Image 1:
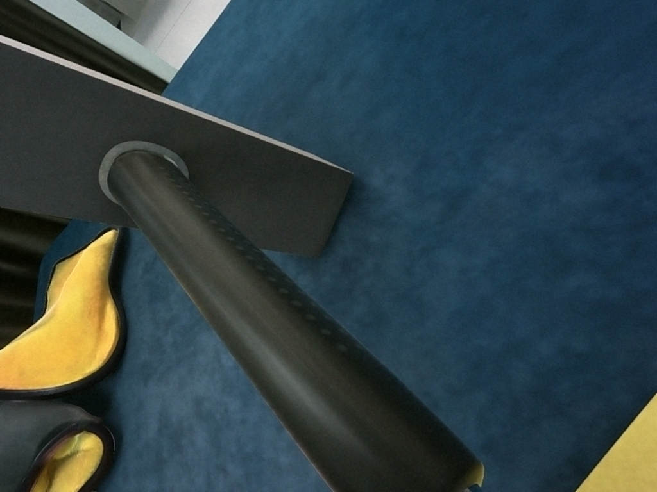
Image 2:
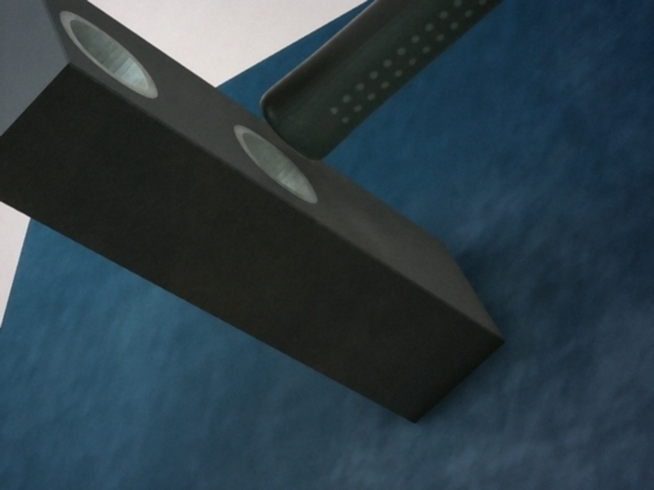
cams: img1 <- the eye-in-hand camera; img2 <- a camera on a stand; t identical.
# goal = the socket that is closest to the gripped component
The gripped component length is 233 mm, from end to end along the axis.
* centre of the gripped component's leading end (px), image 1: (143, 178)
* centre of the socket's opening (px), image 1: (146, 178)
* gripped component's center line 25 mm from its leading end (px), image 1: (170, 208)
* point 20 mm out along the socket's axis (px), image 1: (164, 196)
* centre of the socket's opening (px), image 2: (276, 164)
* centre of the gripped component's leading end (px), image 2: (285, 133)
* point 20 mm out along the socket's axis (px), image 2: (328, 111)
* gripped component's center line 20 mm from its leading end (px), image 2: (342, 84)
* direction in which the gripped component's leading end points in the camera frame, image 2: [-0.74, 0.62, 0.26]
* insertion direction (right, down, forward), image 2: [-0.69, 0.67, 0.26]
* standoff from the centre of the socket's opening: 8.0 mm
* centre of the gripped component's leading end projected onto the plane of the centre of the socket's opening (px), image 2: (264, 154)
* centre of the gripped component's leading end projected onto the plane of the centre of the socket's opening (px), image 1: (136, 171)
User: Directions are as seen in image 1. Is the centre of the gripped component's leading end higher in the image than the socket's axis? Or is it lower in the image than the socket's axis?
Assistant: higher
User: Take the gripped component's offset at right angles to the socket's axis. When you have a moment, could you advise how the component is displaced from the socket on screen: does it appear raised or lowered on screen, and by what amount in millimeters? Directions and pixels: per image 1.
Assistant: Raised, 3.1 mm
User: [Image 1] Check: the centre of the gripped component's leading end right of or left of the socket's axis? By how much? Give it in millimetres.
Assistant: 2.7 mm left
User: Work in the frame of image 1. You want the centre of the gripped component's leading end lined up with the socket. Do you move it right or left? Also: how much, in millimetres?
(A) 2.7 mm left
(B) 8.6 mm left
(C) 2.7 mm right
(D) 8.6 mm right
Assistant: C
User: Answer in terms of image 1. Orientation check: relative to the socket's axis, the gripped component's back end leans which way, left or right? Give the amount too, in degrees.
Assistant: 1° right
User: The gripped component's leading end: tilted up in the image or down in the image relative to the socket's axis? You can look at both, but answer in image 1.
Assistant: up
